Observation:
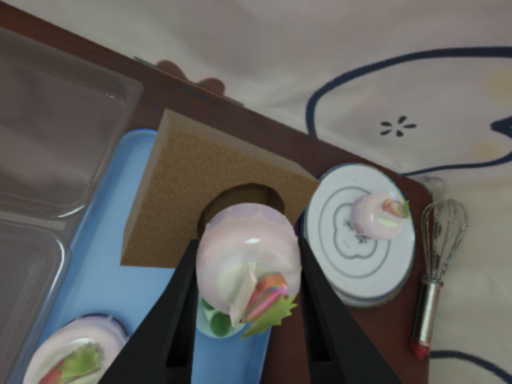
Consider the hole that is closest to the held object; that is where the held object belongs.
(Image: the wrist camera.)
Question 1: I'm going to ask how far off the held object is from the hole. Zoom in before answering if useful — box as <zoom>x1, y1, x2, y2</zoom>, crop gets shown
<zoom>170, 140, 360, 330</zoom>
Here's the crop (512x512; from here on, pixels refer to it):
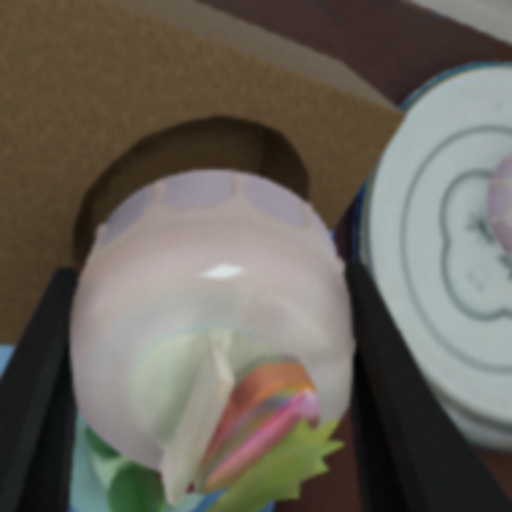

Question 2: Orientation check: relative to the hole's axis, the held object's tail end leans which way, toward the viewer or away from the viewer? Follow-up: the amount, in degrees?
Toward, 16°

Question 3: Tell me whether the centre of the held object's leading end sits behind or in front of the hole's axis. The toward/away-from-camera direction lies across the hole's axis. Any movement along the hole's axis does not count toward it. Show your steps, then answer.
Leading end at [214, 281], hole at [198, 225]
Gap along the axis ≈ 14.4 mm
Pushed straight in, it lands at [196, 246]
Its miss has a component of 18.1 px away from the viewer
Scale that way ≈ 2.55 px/mm
Offset = 18.1 / 2.55 = 7.1 mm
Answer: Behind

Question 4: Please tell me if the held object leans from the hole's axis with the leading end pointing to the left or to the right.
Right

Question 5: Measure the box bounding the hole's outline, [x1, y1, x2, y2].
[72, 117, 309, 316]

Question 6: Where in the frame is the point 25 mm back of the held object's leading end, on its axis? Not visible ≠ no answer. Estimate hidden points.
[213, 348]

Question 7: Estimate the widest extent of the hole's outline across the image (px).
250 px

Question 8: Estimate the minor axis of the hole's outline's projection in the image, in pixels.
181 px

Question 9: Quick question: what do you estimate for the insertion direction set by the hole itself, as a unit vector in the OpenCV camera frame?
[-0.37, -0.51, 0.78]

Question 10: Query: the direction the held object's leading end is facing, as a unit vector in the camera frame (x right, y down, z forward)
[-0.02, -0.40, 0.92]

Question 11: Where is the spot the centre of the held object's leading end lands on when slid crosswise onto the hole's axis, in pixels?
[216, 259]

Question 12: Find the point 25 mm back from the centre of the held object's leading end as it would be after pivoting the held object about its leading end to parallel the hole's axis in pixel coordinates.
[251, 354]
